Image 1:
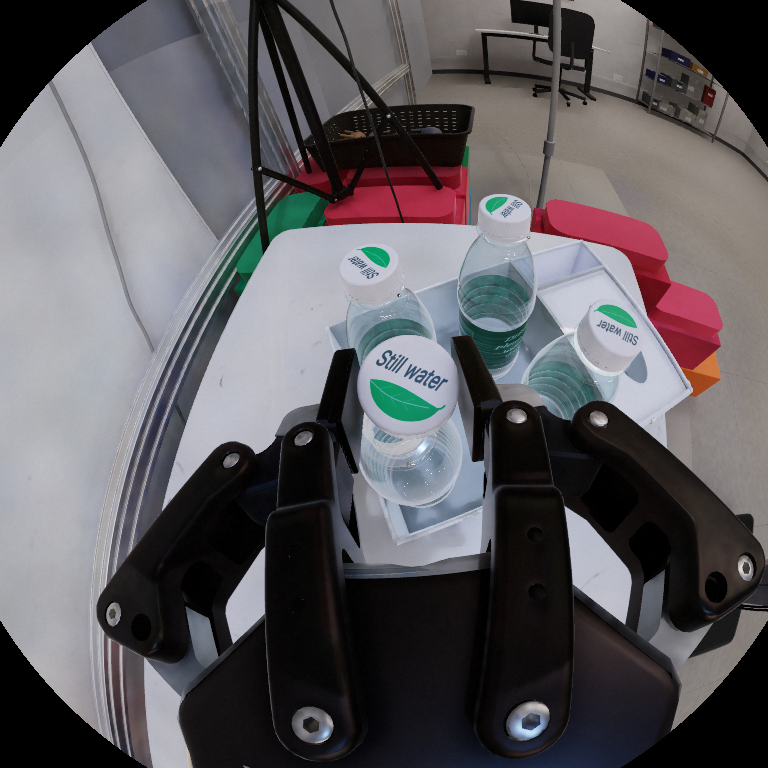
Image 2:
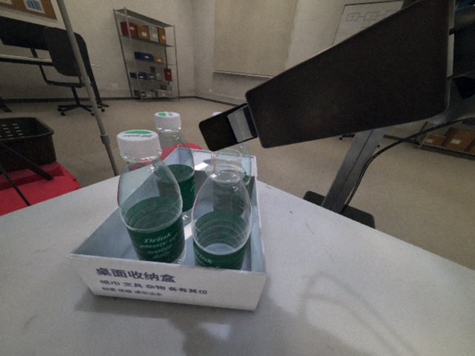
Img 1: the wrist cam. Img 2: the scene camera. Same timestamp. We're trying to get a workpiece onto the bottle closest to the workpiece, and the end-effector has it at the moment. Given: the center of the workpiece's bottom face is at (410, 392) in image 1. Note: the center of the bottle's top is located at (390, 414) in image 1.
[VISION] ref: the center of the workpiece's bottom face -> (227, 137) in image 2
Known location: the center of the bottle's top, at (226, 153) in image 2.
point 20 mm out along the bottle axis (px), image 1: (380, 395)
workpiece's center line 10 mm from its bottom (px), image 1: (408, 386)
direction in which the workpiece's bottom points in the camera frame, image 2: [-0.30, 0.80, 0.52]
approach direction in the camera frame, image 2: [-0.10, 0.85, 0.52]
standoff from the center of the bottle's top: 10.2 mm
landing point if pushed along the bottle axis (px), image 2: (226, 149)
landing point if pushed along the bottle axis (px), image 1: (413, 402)
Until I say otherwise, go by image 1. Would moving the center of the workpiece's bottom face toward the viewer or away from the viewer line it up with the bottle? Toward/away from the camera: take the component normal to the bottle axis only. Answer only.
toward
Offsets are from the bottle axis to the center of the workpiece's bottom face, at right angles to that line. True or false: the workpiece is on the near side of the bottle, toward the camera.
False
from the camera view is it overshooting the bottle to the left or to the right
to the right
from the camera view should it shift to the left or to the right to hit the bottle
to the left
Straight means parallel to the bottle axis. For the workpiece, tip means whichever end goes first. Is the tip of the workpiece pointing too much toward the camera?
No
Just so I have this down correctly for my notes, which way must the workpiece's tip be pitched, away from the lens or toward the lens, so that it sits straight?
Toward
